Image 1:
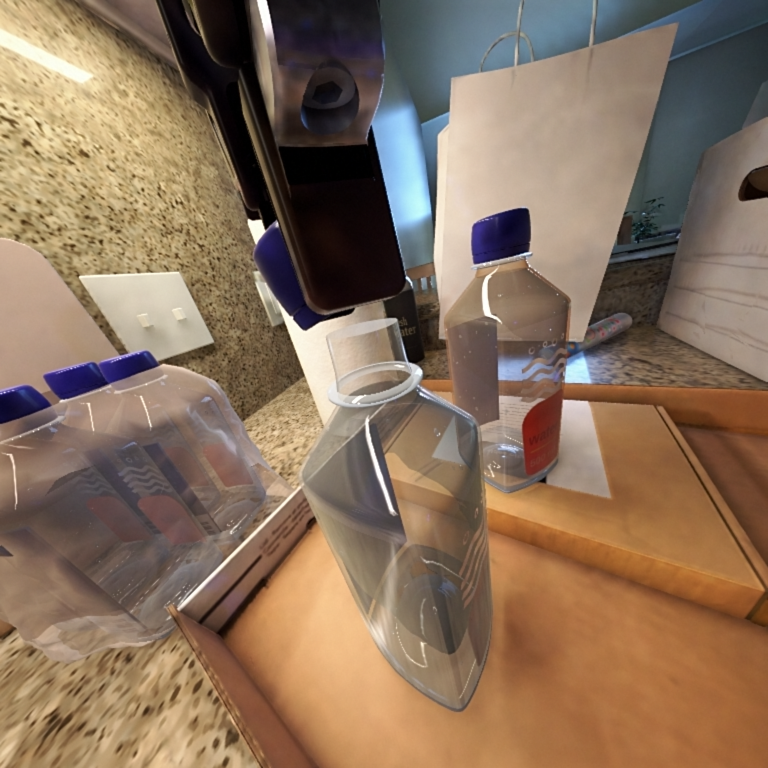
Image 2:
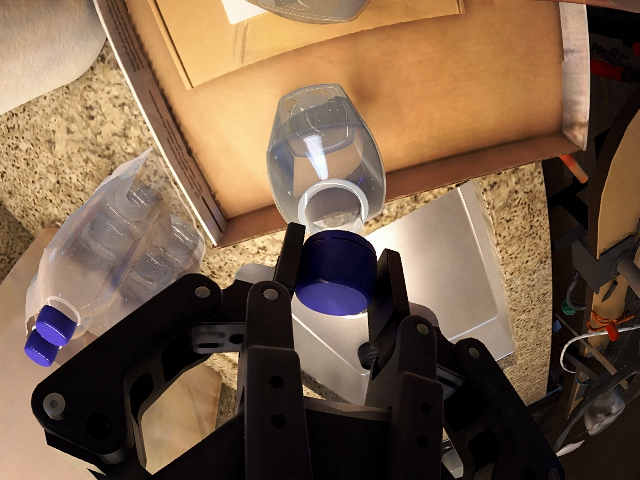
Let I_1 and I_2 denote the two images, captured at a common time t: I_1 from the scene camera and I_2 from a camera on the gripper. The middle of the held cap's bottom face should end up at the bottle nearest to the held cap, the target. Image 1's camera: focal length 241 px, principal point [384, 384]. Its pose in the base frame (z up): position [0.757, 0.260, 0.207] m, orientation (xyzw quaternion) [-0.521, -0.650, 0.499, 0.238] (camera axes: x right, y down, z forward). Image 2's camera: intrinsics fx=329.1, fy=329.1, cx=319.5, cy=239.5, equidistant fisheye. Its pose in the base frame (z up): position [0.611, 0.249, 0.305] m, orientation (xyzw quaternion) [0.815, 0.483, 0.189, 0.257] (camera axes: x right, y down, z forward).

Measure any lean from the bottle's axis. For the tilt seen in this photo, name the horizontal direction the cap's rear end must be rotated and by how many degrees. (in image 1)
Right, 19°
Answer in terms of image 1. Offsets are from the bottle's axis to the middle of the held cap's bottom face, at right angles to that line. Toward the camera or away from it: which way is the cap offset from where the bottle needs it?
Toward
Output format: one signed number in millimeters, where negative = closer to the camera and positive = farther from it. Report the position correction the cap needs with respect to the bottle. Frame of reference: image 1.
1.9
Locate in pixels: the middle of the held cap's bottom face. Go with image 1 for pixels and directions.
[346, 303]
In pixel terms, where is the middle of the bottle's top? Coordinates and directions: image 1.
[361, 327]
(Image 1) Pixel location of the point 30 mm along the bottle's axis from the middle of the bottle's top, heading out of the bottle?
[333, 216]
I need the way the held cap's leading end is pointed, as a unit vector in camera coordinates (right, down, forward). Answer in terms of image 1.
[0.52, 0.78, 0.36]
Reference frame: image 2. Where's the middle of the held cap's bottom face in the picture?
[339, 252]
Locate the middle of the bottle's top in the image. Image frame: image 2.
[337, 234]
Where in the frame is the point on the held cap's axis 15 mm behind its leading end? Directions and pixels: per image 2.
[335, 284]
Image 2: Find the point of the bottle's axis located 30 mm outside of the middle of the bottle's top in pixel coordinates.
[346, 285]
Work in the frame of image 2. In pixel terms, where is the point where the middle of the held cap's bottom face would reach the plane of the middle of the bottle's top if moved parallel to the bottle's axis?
[337, 240]
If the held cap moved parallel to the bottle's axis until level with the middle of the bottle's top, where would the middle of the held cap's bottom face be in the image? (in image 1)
[353, 330]
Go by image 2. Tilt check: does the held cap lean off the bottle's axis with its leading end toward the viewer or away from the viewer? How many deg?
toward, 13°
